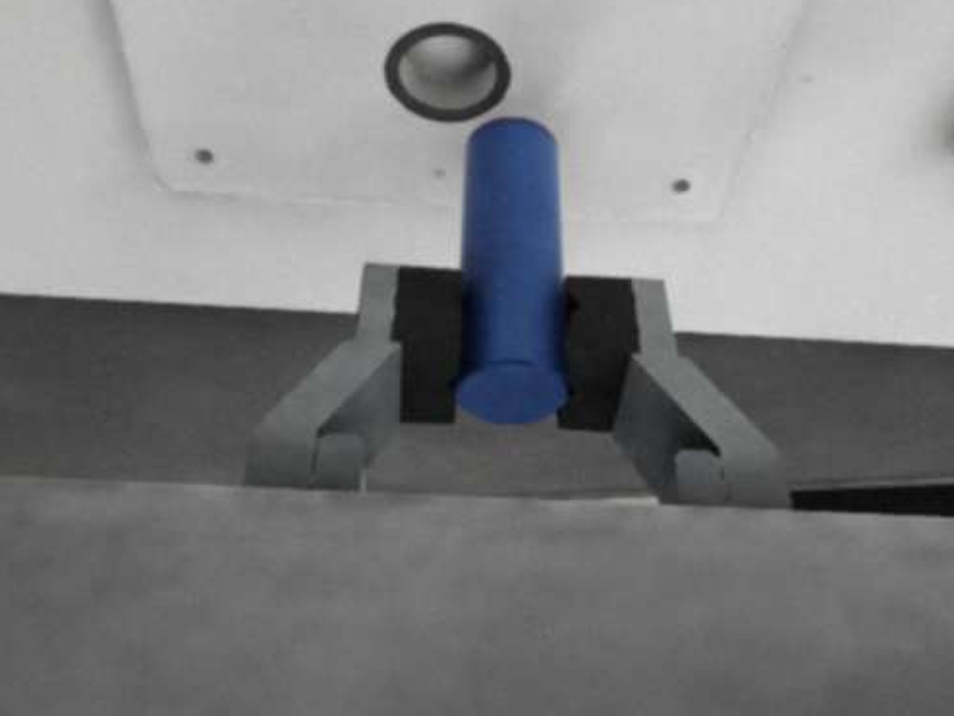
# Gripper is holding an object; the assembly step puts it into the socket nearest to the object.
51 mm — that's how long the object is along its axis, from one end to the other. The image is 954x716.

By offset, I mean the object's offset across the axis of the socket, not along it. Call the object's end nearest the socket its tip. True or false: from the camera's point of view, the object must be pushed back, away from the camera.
False
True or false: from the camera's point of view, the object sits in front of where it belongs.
False
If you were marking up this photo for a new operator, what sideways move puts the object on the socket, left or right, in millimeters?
Left, 11.3 mm
